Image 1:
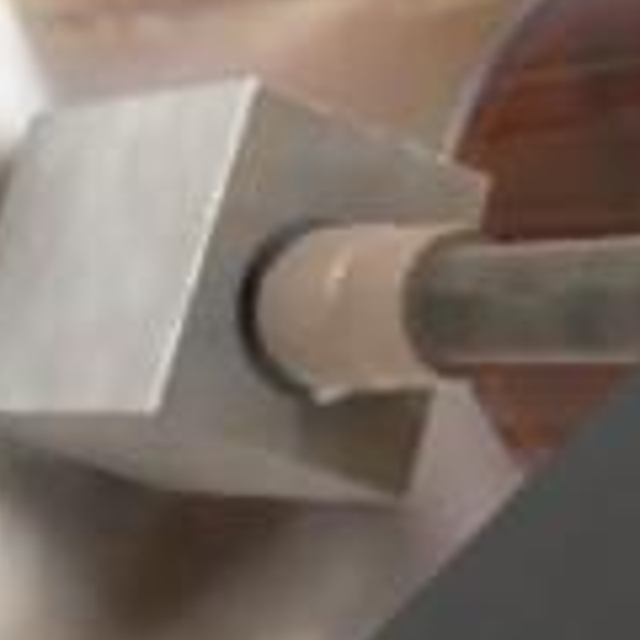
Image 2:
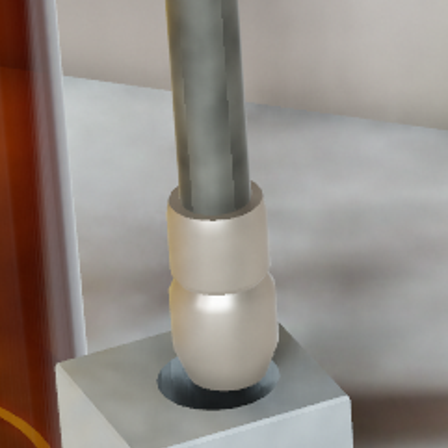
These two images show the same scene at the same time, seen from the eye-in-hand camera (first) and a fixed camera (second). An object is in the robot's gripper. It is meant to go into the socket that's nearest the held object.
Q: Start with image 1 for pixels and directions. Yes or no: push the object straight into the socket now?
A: No. Shift the object 2 mm away from the camera. Then slide it straight in.
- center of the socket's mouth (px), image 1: [316, 309]
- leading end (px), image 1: [301, 310]
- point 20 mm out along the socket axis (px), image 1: [440, 304]
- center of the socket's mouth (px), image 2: [218, 377]
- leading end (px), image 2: [228, 377]
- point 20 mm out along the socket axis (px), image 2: [207, 239]
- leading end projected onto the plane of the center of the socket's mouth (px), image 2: [228, 383]
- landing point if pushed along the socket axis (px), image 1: [296, 310]
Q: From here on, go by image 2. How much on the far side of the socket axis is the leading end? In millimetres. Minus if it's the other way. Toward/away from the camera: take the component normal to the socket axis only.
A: -1
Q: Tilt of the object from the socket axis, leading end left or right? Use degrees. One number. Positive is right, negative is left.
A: 0
